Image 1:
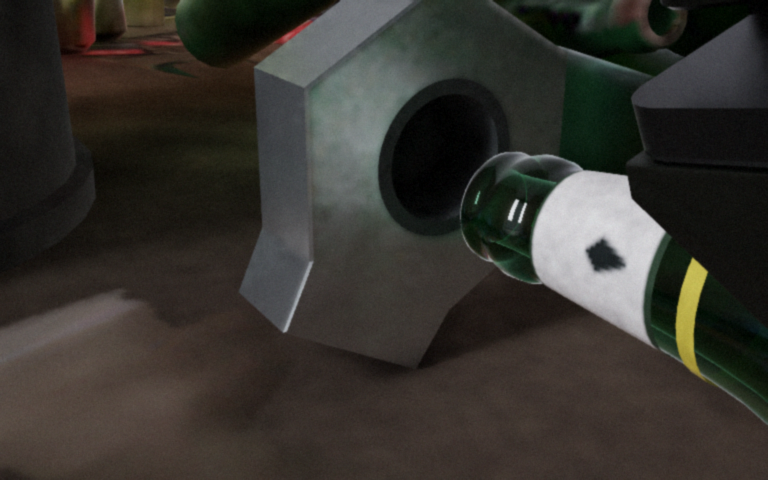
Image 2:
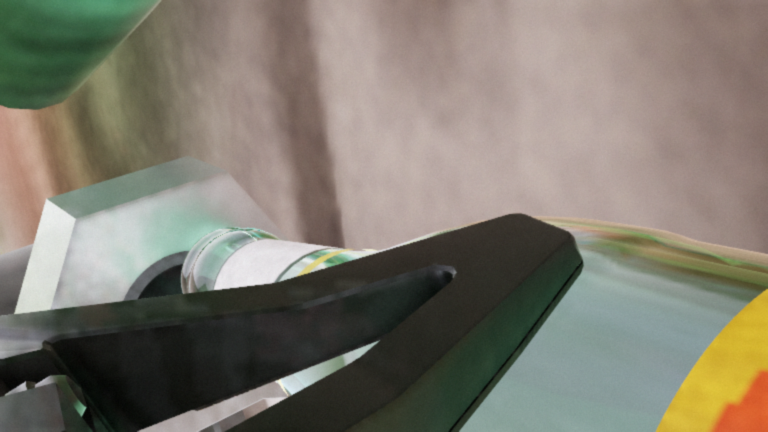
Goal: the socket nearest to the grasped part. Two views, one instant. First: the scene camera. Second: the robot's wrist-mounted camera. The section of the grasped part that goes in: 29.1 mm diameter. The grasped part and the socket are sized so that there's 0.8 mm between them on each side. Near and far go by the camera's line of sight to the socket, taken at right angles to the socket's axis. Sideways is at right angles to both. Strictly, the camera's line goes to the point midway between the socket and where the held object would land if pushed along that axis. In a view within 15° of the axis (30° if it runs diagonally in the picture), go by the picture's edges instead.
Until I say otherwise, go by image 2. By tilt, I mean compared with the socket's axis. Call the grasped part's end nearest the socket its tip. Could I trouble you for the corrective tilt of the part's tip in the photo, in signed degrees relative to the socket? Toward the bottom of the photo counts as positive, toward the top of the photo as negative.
-2°
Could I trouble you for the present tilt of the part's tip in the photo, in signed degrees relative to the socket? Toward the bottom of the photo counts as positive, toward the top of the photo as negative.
+2°
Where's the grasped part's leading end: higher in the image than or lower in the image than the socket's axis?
higher
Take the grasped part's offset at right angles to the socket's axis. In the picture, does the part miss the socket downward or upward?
It misses upward in the picture.
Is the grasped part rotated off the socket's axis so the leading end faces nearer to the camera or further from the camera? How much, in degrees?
further, 5°
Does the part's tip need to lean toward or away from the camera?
It needs to lean toward the camera.
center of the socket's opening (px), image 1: (446, 159)
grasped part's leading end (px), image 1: (497, 204)
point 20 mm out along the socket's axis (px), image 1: (501, 182)
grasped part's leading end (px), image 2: (224, 274)
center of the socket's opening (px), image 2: (185, 316)
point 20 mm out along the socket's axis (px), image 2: (218, 340)
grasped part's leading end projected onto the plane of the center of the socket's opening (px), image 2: (213, 267)
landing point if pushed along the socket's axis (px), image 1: (480, 196)
